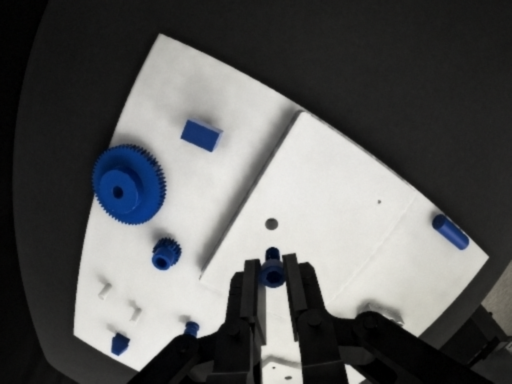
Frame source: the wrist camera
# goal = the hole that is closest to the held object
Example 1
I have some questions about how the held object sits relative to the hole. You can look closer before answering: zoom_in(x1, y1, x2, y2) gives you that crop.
zoom_in(220, 200, 340, 320)
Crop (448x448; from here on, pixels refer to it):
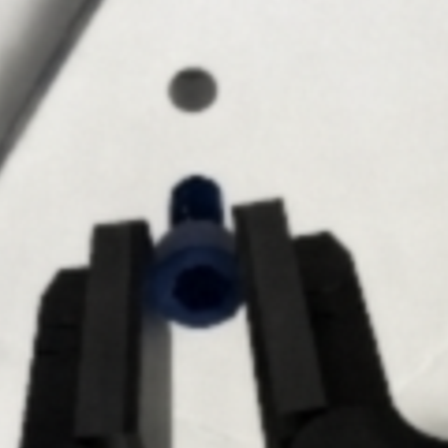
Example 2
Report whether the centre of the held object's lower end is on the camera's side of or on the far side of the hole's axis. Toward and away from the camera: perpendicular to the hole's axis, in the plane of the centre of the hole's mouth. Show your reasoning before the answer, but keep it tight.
Leading end at (195, 198), hole at (192, 90)
Gap along the axis ≈ 32.8 mm
Pushed straight in, it lands at (190, 102)
Its miss has a component of 11.8 px away from the camera
Scale that way ≈ 4.84 px/mm
Offset = 11.8 / 4.84 = 2.4 mm
So: far side
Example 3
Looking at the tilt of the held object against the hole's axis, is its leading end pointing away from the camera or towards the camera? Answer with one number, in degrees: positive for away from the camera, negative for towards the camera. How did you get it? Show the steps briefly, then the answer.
If it were straight, the held object would be seen about 33° from end-on
It's seen about 25° from end-on
Its rear end leans 33 - 25 = 8° towards the camera, so its leading end points away from the camera
So: +8
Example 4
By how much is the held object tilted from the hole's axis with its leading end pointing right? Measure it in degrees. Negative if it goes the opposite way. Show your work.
Leading end at (195, 198)
20 mm back along its center line: (198, 259)
If it were straight, that would be at (200, 276)
The difference has a component of 0.5 px left
At about 7.38 px/mm, that's 0.5 / 7.38 = 0.1 mm
Its rear end leans asin(0.1 / 20) = 0° that way
So: 0
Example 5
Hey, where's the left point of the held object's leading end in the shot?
(169, 199)
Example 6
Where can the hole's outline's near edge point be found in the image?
(191, 68)
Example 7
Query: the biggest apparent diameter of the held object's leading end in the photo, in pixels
53 px
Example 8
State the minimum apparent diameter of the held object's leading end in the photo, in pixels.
47 px
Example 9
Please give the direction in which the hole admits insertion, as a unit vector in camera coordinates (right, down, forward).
[0.03, -0.33, 0.94]
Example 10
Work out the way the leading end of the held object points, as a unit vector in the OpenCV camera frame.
[0.04, -0.20, 0.98]
